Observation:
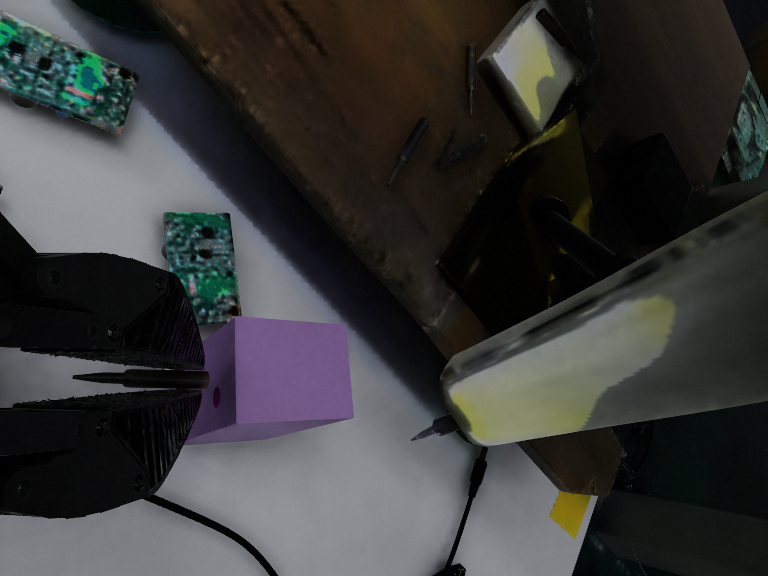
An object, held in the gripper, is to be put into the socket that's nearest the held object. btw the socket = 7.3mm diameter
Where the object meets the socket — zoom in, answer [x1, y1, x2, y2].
[130, 300, 260, 430]
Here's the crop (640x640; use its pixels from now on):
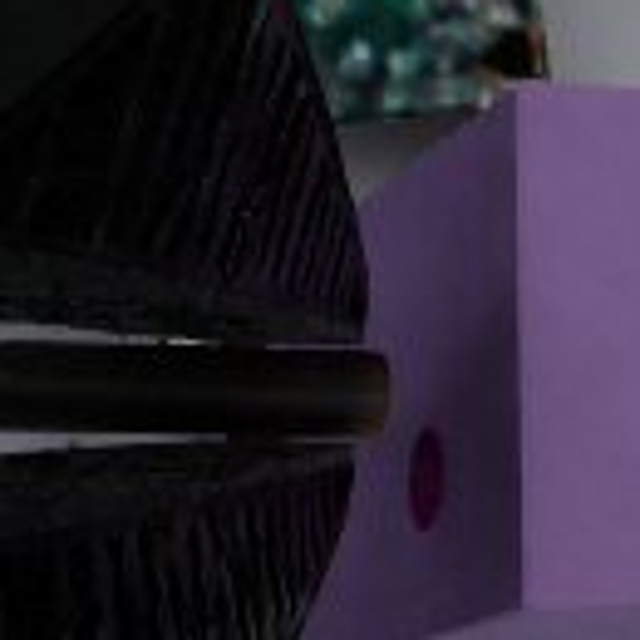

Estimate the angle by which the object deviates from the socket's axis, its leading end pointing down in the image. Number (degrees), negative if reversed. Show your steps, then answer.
Leading end at (377, 393)
20 mm back along its center line: (105, 388)
If it were straight, that would be at (105, 393)
The difference has a component of 5.0 px up in the image
At about 13.8 px/mm, that's 5.0 / 13.8 = 0.4 mm
Its rear end leans asin(0.4 / 20) = 1° that way, so its leading end points down in the image
Final answer: 1

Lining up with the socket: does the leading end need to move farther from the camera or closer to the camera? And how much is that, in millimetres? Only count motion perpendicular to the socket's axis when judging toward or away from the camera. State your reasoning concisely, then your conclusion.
Leading end at (377, 393), socket at (426, 478)
Gap along the axis ≈ 5.6 mm
Pushed straight in, it lands at (447, 394)
Its miss has a component of 16.8 px closer to the camera
Scale that way ≈ 4.35 px/mm
Offset = 16.8 / 4.35 = 3.9 mm
Final answer: Farther, 3.9 mm
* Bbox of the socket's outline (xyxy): [410, 431, 442, 525]
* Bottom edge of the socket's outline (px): (423, 526)
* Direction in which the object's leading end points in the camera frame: [0.80, 0.13, 0.58]
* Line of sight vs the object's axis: 72°
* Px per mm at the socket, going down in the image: 12.7
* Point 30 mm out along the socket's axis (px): (20, 485)
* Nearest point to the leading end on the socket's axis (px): (356, 479)
